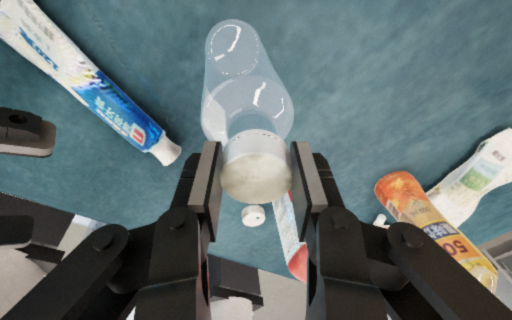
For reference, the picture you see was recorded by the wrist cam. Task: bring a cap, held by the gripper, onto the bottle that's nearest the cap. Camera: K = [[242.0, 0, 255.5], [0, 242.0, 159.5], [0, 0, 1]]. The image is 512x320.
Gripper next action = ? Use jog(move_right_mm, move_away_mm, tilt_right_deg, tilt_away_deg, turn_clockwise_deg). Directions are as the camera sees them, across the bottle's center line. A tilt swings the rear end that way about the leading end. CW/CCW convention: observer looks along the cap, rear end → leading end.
jog(-0.3, 0.1, 7, 0, 0)
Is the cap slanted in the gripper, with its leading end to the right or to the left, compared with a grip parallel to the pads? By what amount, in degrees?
0 deg
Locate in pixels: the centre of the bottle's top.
(254, 148)
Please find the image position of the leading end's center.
(256, 155)
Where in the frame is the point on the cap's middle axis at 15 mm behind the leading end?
(256, 178)
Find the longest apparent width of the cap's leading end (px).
65 px
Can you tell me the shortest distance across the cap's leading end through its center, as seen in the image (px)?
50 px
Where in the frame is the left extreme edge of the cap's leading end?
(224, 159)
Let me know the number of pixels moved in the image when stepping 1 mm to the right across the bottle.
2.0
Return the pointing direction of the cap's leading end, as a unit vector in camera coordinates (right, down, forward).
[-0.01, -0.66, 0.75]
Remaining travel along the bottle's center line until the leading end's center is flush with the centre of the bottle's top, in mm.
6 mm
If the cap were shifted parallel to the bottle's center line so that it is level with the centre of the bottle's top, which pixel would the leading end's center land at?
(254, 148)
